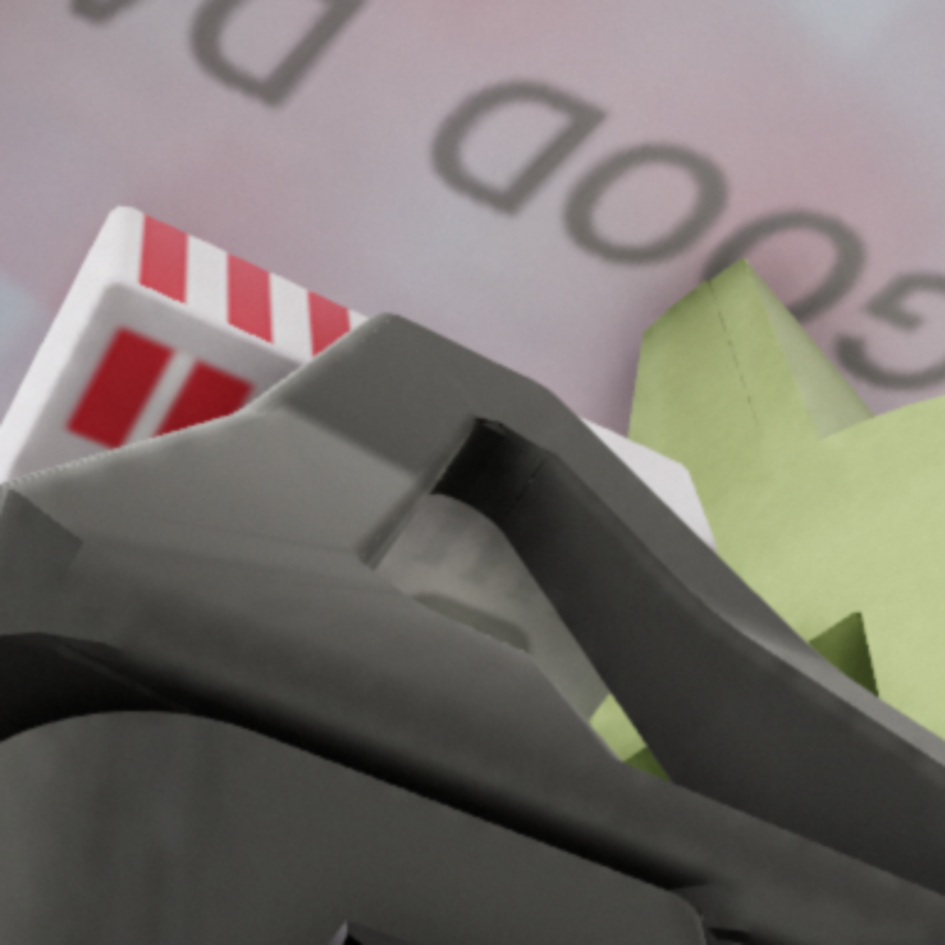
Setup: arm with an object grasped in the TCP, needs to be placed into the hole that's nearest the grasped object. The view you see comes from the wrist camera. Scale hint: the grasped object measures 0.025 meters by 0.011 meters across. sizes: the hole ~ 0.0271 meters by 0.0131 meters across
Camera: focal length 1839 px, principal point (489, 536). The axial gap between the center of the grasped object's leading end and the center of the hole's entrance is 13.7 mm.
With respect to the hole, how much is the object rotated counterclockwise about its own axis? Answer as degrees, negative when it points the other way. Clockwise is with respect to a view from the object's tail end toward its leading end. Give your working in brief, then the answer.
Across its leading end, its midline runs from (527, 747) to (707, 507)
Matched to the hole, that would run from (526, 742) to (709, 511)
So it's rolled about 2° counterclockwise
Answer: +2
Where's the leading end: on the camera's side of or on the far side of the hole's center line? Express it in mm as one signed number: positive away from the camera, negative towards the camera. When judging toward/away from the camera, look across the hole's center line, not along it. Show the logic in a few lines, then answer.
Leading end at (613, 632), hole at (724, 744)
Gap along the axis ≈ 13.7 mm
Pushed straight in, it lands at (725, 750)
Its miss has a component of 4.5 px towards the camera
Scale that way ≈ 6.31 px/mm
Offset = 4.5 / 6.31 = 0.7 mm
Answer: -0.7
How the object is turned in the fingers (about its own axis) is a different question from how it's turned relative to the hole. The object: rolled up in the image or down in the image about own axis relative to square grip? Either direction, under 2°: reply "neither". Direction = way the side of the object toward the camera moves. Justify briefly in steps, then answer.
Across its leading end, its midline runs from (527, 747) to (707, 507)
Square in the fingers, that would run from (526, 745) to (708, 508)
So it's rolled about 1° up in the image
Answer: neither
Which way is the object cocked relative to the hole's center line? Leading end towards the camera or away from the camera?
away
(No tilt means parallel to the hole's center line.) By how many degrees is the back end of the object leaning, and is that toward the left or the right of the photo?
21°, toward the left.
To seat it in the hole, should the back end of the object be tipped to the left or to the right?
right
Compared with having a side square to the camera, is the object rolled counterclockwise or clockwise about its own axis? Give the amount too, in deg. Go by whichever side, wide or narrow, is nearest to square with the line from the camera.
clockwise, 30°
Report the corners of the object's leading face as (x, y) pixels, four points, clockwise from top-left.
(691, 466), (725, 550), (537, 795), (517, 702)
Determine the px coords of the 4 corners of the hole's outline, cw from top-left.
(591, 781), (860, 608), (880, 701), (587, 883)
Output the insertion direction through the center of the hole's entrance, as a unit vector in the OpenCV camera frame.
[0.65, 0.68, 0.33]
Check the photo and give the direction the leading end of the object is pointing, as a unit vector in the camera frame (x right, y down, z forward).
[0.85, 0.36, 0.38]
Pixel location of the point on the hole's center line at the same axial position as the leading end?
(613, 626)
